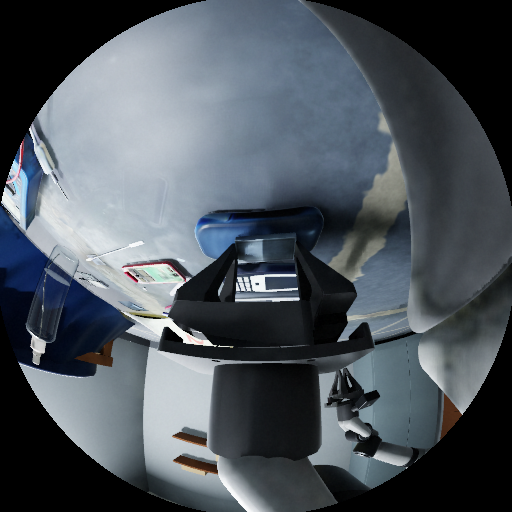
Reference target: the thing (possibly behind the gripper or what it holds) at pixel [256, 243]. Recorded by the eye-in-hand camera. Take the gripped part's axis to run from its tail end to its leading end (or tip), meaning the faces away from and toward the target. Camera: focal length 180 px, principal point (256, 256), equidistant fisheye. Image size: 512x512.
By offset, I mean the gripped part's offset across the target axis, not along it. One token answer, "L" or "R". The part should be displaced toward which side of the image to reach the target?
L

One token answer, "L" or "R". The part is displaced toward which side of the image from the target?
R

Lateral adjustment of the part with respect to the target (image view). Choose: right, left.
Left

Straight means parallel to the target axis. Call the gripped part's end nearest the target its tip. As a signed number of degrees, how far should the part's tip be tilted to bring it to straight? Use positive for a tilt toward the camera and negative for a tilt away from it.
+6°

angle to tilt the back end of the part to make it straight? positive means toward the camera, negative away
-6°
